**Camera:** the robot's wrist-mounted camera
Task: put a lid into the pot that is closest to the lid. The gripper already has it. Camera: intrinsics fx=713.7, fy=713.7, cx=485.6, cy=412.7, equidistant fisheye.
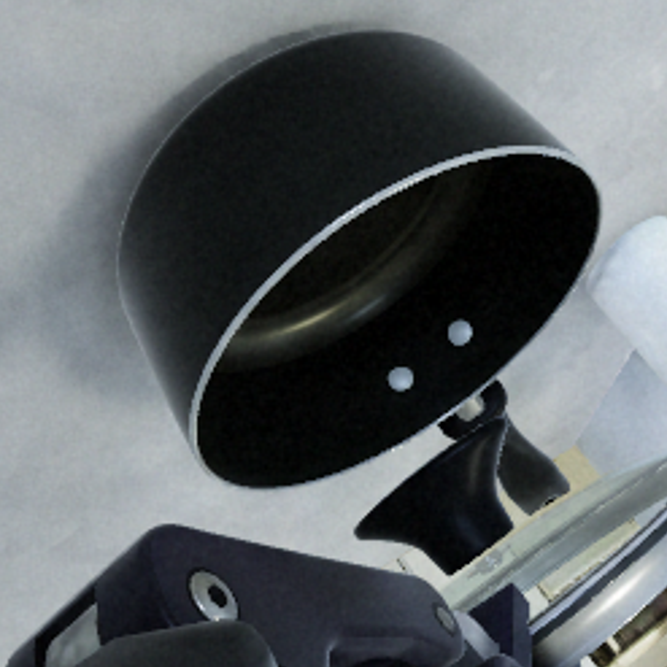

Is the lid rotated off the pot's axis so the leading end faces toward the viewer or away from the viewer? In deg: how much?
10 degrees toward

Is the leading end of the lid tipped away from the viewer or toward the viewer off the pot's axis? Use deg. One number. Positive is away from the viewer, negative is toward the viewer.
-10

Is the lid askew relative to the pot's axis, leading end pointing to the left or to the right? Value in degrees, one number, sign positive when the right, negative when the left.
0

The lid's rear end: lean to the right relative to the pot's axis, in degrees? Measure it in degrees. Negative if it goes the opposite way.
0
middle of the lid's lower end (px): (419, 469)
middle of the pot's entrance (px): (415, 345)
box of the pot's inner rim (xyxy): [197, 154, 600, 490]
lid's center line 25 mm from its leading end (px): (466, 532)
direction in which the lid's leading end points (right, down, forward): [-0.60, -0.79, 0.12]
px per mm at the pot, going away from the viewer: 1.2
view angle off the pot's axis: 65 degrees
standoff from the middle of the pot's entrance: 35.5 mm
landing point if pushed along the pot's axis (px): (361, 386)
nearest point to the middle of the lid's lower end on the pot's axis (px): (477, 426)
